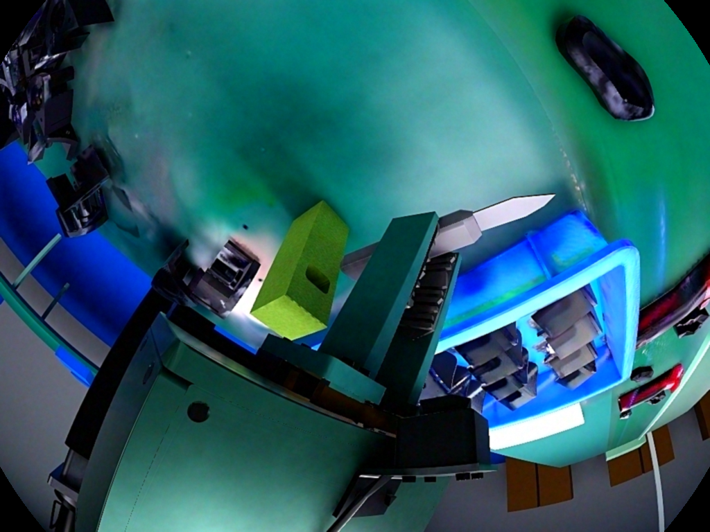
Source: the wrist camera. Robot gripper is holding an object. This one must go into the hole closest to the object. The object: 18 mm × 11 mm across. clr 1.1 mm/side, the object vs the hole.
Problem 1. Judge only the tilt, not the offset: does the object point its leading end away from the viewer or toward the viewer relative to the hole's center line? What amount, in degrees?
3° away

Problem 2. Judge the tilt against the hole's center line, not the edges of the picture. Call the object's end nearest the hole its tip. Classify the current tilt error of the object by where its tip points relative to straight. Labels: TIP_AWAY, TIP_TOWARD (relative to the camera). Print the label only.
TIP_AWAY

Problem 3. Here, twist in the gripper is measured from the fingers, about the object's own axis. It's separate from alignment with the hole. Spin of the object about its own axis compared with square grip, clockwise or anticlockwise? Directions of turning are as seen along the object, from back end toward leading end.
anticlockwise

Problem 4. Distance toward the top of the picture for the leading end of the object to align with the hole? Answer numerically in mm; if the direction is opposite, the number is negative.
+3.6

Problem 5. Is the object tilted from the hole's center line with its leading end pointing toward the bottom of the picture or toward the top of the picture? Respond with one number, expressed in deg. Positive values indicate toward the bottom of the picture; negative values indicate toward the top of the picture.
-5

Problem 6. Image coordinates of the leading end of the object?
[347, 270]

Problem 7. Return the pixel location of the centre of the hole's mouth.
[318, 278]

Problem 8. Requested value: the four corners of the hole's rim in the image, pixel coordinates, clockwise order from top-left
[309, 261], [330, 280], [327, 296], [304, 276]

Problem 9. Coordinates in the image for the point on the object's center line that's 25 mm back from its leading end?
[385, 256]

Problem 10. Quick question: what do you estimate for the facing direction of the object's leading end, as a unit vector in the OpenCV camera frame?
[-0.79, 0.29, 0.53]

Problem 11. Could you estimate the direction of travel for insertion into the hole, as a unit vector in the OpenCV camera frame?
[-0.78, 0.39, 0.49]

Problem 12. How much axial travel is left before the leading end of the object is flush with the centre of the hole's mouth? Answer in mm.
22.0 mm

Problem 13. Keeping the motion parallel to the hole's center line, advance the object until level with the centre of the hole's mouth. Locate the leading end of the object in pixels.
[320, 284]

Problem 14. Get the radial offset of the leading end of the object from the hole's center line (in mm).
3.7
